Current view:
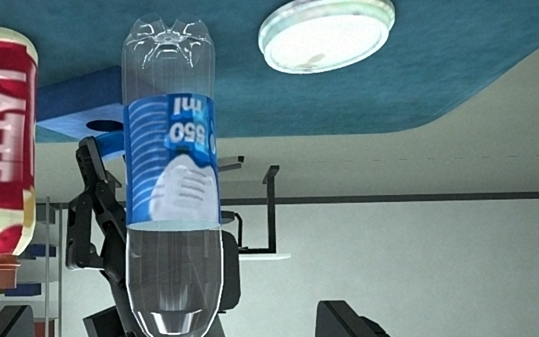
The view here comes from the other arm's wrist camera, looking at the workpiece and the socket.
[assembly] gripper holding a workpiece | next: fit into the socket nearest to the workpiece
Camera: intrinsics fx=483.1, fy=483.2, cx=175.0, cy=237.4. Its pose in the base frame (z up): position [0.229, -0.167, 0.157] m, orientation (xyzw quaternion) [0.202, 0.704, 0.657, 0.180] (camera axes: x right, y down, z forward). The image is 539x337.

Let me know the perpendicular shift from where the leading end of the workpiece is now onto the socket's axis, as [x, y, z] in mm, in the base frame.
[1.8, 2.3, 0.0]

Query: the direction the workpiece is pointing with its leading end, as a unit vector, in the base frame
[0.23, -0.23, -0.95]

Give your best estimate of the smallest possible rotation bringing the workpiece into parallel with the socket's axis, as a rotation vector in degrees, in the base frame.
[13, 14, 0]

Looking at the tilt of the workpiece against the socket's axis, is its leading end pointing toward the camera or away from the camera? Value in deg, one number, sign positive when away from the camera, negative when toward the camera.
-2

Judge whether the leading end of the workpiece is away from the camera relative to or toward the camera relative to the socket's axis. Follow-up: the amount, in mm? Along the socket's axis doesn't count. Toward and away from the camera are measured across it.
Can't tell exactly from this view: probably between 6.0 mm toward and 6.0 mm away. A closer look or another angle would help.

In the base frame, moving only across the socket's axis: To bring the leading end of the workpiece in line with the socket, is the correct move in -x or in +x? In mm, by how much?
1.8 mm +x

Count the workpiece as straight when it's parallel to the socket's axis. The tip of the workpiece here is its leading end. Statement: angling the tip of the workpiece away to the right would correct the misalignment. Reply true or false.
true
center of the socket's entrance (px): (105, 126)
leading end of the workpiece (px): (105, 136)
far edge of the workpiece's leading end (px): (105, 141)
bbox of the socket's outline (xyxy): [85, 119, 125, 131]
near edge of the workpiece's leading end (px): (105, 131)
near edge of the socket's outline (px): (105, 119)
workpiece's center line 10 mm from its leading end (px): (109, 147)
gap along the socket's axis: 10.4 mm
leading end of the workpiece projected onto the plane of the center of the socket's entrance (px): (105, 124)
